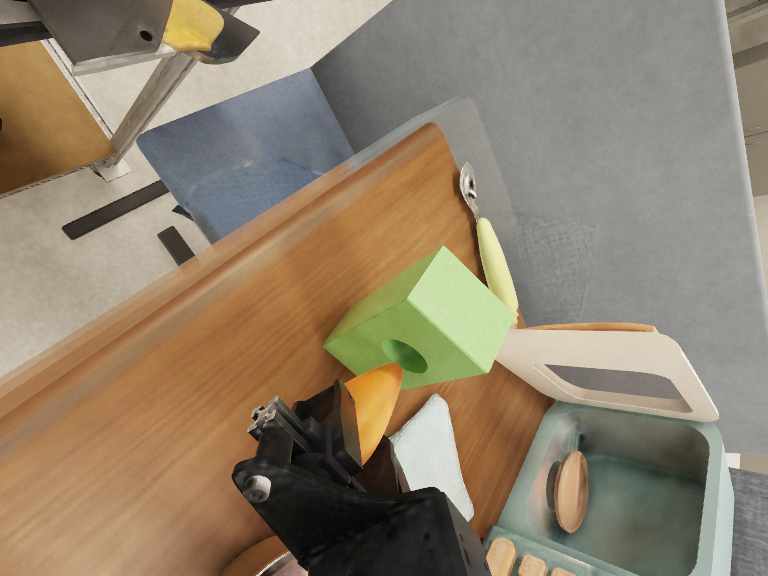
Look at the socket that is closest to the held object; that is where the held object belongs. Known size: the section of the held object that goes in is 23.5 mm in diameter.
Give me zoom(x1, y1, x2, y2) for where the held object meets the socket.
zoom(320, 300, 470, 450)
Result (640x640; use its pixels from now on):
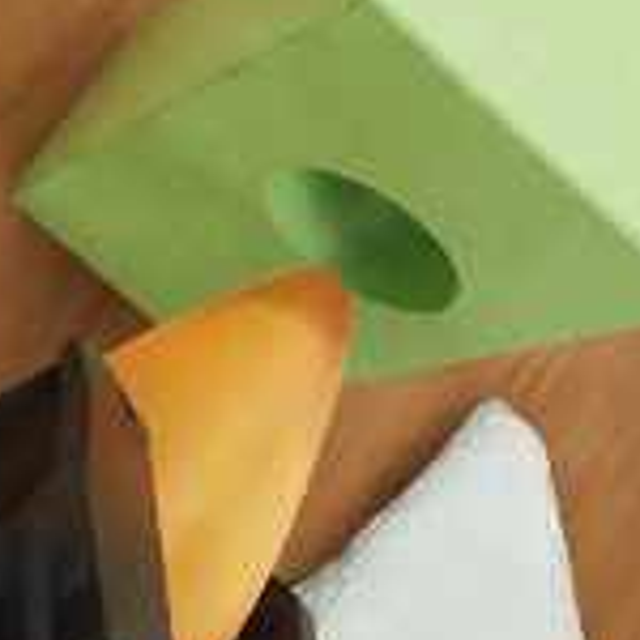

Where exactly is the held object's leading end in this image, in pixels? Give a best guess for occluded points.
(336, 278)

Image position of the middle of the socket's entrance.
(359, 241)

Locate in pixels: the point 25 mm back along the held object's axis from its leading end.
(194, 443)

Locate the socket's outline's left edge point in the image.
(266, 181)

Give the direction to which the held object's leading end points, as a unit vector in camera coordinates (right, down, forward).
[0.62, -0.60, 0.51]

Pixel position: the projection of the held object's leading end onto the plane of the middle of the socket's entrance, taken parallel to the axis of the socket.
(353, 251)

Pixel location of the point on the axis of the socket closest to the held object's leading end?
(342, 269)

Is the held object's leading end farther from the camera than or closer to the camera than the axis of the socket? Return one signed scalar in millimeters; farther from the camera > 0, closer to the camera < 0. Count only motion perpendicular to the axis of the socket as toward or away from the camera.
+3.1

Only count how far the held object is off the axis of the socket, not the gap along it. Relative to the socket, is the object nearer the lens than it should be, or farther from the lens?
Farther

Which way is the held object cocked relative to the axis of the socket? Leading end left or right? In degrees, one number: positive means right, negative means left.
+8.2
